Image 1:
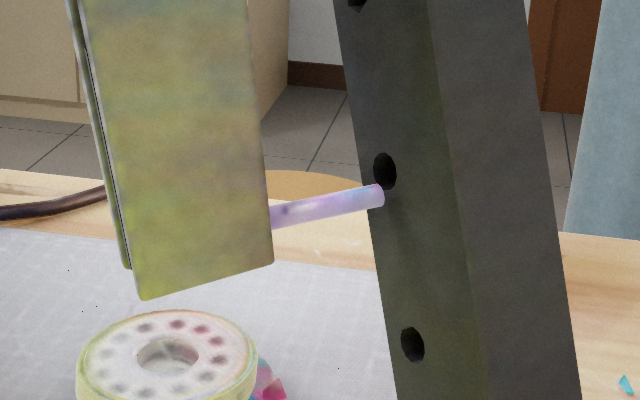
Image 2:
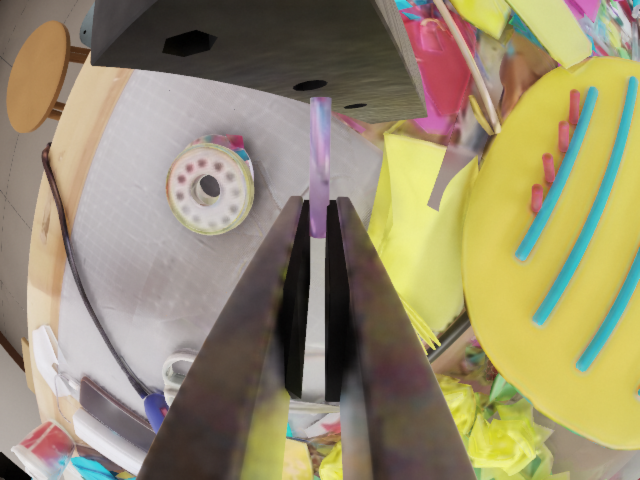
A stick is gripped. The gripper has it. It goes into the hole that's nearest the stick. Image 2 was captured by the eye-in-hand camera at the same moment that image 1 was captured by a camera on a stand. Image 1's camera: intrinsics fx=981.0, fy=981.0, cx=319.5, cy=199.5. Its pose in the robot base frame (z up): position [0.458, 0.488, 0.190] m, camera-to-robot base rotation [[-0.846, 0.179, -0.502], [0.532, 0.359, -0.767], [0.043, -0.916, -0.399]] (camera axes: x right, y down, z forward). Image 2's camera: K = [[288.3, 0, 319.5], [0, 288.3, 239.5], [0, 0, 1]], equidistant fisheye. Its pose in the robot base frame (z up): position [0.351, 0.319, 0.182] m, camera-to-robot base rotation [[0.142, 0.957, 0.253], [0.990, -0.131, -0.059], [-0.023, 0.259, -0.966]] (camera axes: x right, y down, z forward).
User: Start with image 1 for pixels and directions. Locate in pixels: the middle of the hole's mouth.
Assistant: [384, 171]

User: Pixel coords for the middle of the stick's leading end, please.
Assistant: [379, 194]

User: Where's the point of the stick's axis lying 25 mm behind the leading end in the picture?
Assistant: [278, 217]

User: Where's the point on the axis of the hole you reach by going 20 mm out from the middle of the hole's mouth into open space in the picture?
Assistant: [311, 186]

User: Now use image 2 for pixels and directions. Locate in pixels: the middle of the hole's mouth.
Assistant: [310, 85]

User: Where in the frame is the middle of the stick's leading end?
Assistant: [320, 97]

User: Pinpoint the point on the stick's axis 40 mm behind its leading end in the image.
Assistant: [318, 233]

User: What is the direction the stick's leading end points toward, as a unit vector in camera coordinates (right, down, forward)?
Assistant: [0.01, -0.94, -0.34]

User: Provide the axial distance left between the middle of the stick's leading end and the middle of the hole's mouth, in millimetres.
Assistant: 2.8 mm

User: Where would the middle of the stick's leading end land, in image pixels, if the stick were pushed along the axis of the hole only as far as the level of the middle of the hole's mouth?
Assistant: [319, 88]

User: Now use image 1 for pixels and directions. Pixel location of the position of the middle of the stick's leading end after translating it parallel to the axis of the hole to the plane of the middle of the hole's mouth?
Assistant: [389, 192]

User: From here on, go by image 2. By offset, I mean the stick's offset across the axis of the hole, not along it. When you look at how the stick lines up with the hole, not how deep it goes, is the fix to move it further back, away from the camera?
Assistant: No

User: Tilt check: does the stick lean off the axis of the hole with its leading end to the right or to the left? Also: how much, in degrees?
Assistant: right, 9 degrees

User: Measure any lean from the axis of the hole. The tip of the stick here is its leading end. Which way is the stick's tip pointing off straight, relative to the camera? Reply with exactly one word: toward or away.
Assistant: toward
